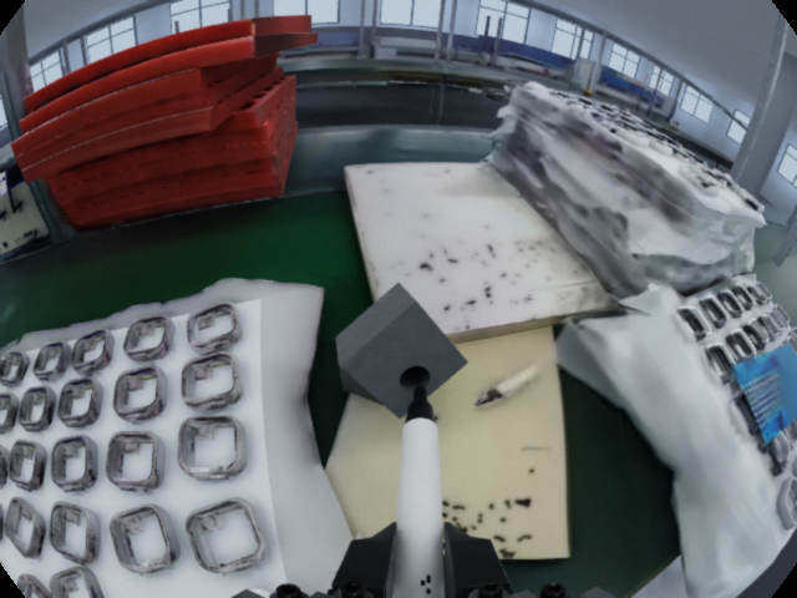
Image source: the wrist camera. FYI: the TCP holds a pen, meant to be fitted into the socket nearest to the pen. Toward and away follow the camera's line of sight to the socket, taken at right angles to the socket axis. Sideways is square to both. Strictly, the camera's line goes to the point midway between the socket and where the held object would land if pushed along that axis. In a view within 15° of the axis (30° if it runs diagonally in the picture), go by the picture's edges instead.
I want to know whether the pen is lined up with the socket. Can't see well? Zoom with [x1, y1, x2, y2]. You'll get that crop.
[310, 290, 480, 460]
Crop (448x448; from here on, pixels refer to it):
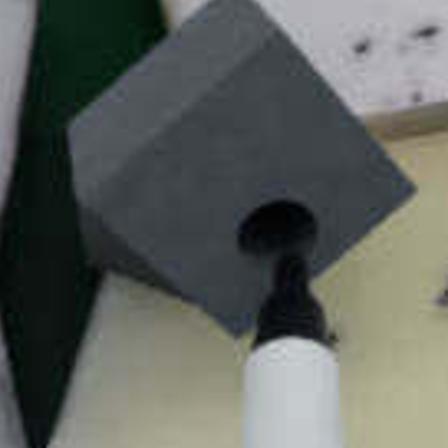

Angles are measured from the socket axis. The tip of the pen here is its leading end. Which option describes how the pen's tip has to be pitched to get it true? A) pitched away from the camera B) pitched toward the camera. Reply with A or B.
A

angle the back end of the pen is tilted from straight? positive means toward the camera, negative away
-2°

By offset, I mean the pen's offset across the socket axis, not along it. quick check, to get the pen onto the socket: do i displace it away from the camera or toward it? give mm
away from the camera, 1.8 mm

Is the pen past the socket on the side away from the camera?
No

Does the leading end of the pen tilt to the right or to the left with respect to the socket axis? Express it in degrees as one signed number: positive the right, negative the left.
18

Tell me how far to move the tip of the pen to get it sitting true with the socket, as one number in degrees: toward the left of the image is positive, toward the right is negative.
18°

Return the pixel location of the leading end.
(291, 254)

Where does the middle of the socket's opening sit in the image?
(277, 237)

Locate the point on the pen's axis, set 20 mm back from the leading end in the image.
(291, 320)

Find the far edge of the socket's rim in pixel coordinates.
(293, 267)

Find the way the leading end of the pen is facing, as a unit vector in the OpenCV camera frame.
[0.05, -0.43, 0.90]

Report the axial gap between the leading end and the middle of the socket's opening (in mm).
10.9 mm

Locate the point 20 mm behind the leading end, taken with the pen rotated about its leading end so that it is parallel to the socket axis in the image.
(319, 306)

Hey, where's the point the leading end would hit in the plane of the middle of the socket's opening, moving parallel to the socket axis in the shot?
(277, 229)

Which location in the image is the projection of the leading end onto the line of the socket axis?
(291, 262)

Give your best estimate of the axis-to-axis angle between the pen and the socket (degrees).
18°
